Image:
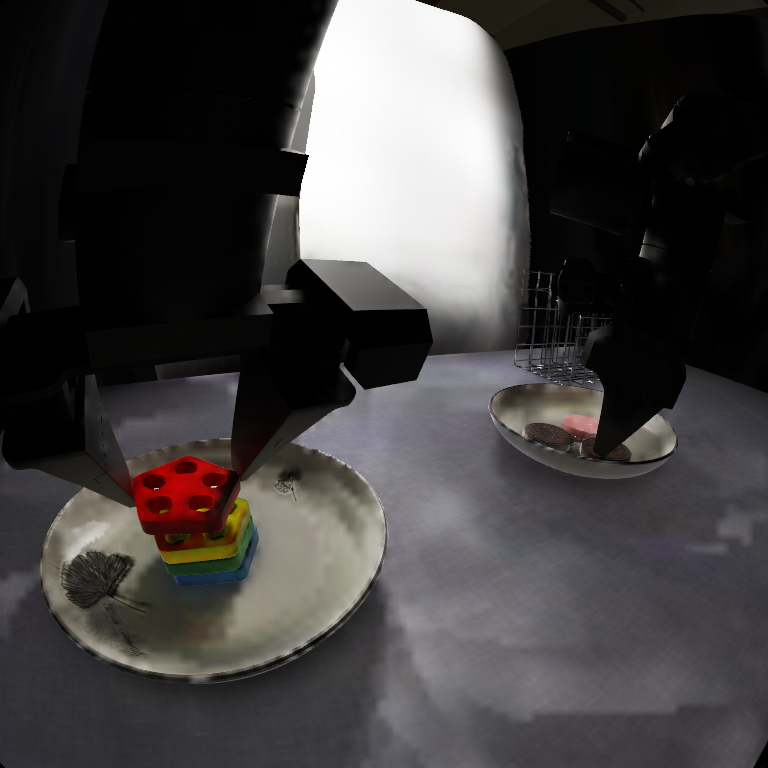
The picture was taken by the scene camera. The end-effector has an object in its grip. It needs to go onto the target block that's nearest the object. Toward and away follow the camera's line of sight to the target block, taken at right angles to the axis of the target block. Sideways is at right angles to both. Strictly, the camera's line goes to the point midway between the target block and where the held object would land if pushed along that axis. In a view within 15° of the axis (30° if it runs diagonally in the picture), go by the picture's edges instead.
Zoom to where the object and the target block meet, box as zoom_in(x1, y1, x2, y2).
zoom_in(70, 420, 270, 620)
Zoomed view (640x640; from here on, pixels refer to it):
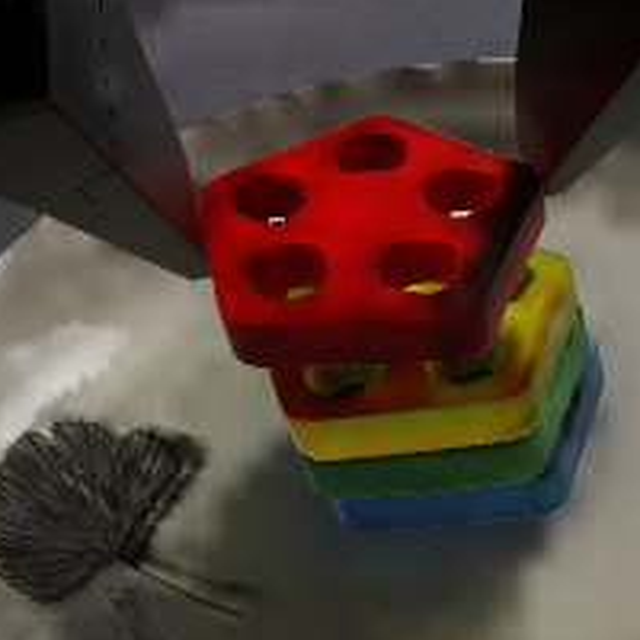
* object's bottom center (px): (371, 259)
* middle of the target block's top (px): (405, 309)
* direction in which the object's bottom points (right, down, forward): [-0.09, 0.94, 0.34]
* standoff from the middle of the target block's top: 11.9 mm
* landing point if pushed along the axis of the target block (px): (389, 322)
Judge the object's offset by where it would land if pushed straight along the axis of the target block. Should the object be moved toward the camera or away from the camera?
away from the camera
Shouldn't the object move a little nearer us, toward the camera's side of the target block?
No
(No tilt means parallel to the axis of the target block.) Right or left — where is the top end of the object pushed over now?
It is pushed over to the right.
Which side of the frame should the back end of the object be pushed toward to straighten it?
Left
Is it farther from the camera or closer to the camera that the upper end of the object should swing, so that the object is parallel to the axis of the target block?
farther
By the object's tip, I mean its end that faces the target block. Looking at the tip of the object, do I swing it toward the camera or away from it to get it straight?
Toward
